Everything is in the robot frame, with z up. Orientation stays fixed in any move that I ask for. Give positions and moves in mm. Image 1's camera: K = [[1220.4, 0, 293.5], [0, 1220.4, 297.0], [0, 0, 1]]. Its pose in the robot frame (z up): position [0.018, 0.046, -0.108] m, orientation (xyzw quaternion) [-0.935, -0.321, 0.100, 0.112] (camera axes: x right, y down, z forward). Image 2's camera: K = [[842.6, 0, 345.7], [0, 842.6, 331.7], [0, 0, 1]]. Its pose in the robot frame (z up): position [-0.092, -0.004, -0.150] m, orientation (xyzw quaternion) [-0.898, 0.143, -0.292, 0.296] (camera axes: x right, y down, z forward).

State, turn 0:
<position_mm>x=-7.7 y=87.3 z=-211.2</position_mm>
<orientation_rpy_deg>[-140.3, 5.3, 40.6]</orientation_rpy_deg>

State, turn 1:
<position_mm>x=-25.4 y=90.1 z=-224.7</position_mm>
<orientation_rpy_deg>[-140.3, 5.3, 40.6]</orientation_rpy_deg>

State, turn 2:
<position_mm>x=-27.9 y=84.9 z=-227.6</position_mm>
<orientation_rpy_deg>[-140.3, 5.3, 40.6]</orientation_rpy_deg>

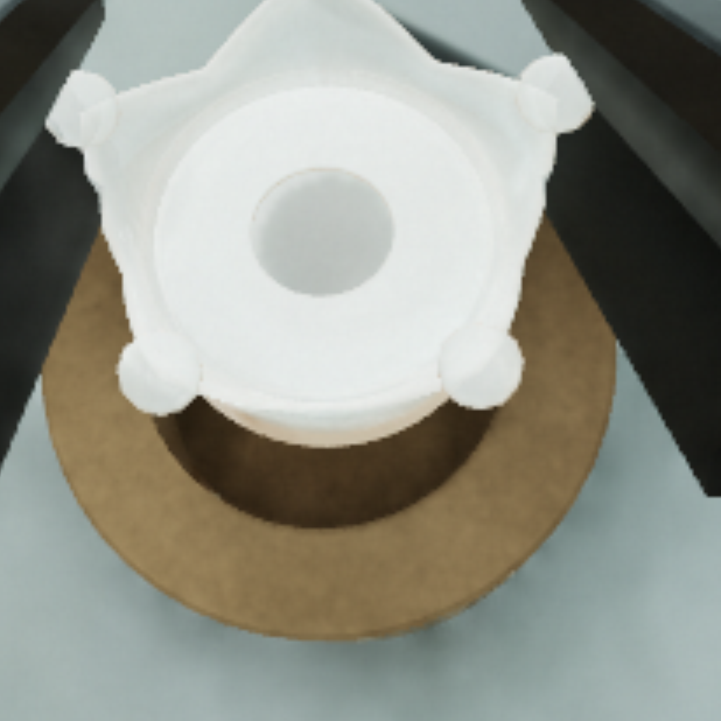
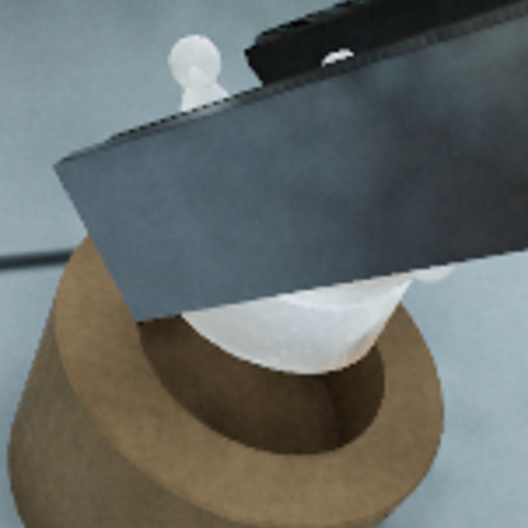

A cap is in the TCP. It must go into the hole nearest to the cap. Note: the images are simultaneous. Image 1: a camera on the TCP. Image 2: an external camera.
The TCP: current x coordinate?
-27.9 mm
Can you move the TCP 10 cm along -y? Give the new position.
x=-27.9 y=-15.1 z=-227.6
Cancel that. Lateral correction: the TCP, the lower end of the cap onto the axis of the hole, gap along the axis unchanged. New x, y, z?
x=-26.4 y=80.5 z=-227.6
